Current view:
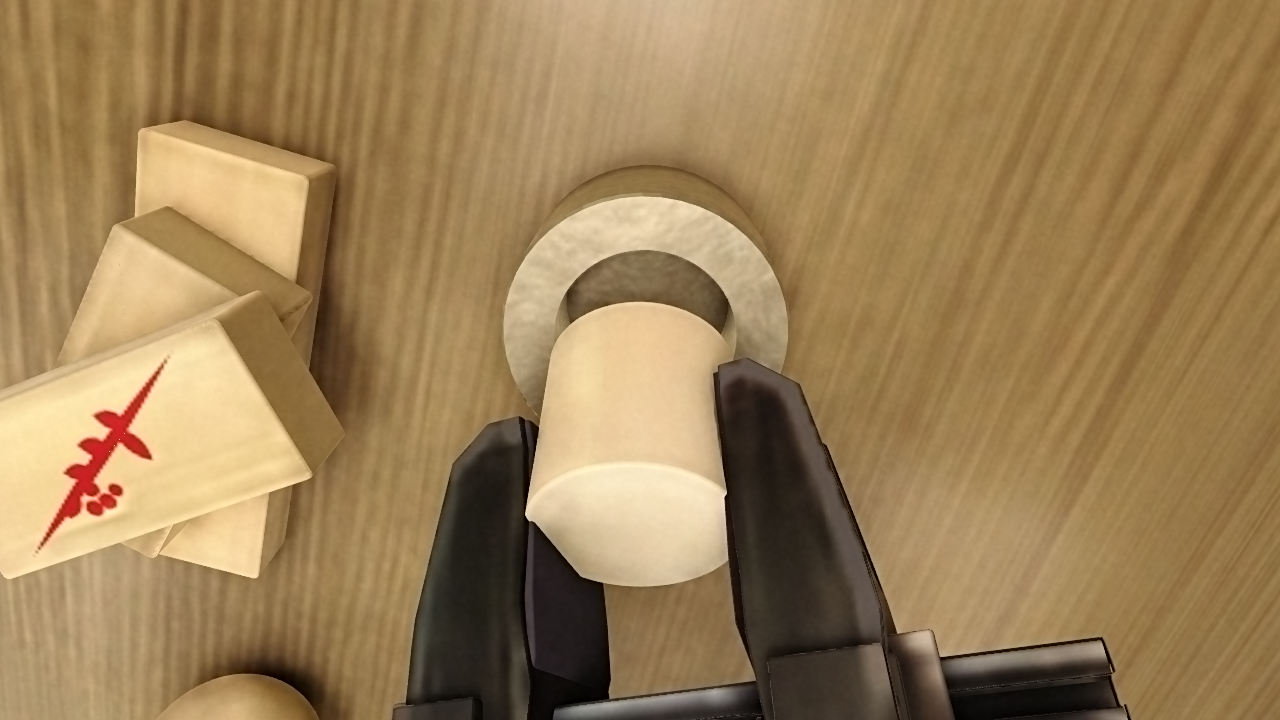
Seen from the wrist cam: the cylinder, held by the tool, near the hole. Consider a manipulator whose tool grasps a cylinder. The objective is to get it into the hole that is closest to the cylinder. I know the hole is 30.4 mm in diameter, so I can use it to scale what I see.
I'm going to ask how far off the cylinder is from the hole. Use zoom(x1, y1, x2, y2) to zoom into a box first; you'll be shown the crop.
zoom(440, 190, 890, 640)
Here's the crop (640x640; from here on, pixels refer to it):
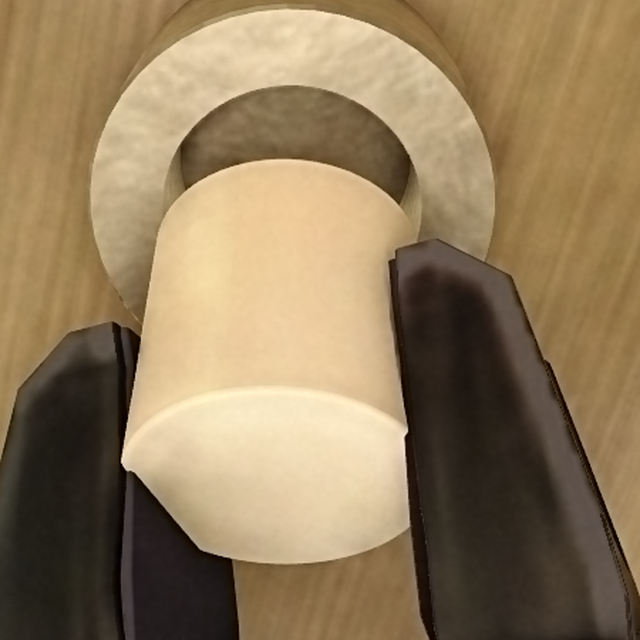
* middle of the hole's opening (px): [291, 211]
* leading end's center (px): [287, 256]
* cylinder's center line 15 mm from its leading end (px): [282, 361]
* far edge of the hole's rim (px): [283, 326]
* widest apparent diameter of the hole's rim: 259 px
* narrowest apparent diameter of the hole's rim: 240 px
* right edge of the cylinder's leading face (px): [417, 263]
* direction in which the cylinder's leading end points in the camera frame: [0.03, -0.71, 0.71]
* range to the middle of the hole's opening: 13.1 cm
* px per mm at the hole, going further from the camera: 7.9
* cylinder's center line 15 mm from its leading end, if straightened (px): [282, 317]
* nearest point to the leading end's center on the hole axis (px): [289, 238]
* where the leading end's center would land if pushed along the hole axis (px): [289, 228]

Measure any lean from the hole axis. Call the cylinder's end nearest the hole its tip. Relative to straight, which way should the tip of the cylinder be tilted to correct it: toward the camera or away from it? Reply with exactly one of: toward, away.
away

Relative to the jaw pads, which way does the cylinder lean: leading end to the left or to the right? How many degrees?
0 degrees

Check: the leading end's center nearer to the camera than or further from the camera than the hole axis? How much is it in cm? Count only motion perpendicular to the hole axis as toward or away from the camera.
further, 0.2 cm

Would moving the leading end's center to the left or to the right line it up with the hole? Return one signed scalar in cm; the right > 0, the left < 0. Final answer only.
0.0

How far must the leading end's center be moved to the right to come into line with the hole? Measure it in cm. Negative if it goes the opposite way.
0.0
